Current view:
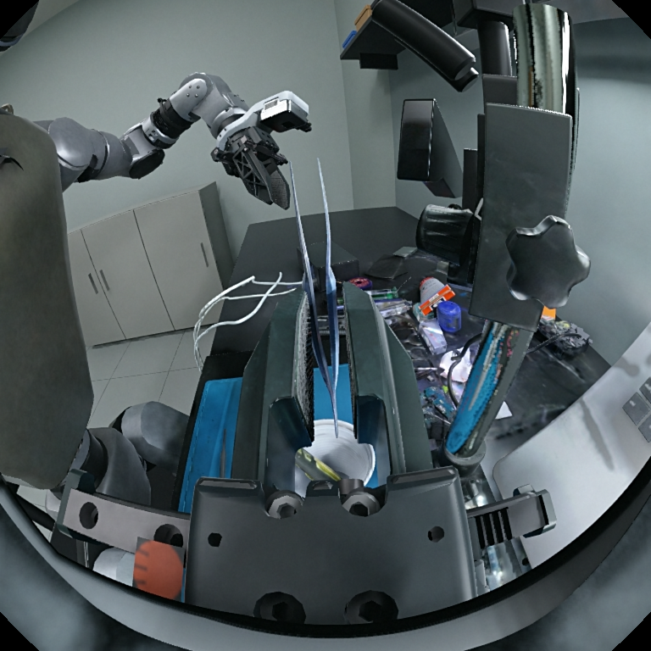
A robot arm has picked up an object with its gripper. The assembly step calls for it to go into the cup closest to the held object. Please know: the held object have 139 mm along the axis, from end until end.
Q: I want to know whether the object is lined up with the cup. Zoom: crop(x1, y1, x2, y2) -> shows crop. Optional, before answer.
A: crop(220, 360, 470, 610)
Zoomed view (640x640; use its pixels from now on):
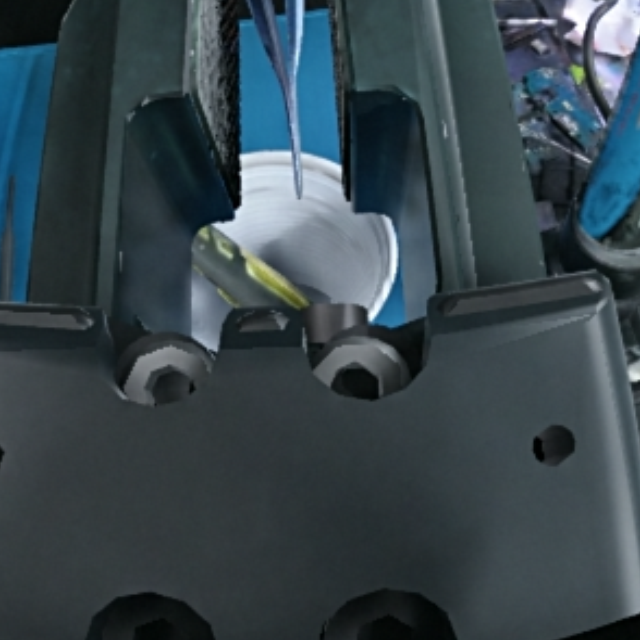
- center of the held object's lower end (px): (300, 184)
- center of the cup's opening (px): (266, 249)
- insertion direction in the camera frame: [0.09, 0.82, 0.56]
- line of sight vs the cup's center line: 31 degrees
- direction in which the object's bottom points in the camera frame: [0.09, 0.78, 0.62]
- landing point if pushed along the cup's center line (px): (310, 272)
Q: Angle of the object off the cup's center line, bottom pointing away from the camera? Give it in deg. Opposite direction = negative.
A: 4
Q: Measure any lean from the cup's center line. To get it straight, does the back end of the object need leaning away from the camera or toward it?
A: Away from the camera
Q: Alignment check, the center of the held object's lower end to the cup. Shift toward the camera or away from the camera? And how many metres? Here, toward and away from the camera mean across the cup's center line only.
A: away, 0.0094 m
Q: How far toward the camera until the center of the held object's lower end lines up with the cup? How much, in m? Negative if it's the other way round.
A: -0.0094
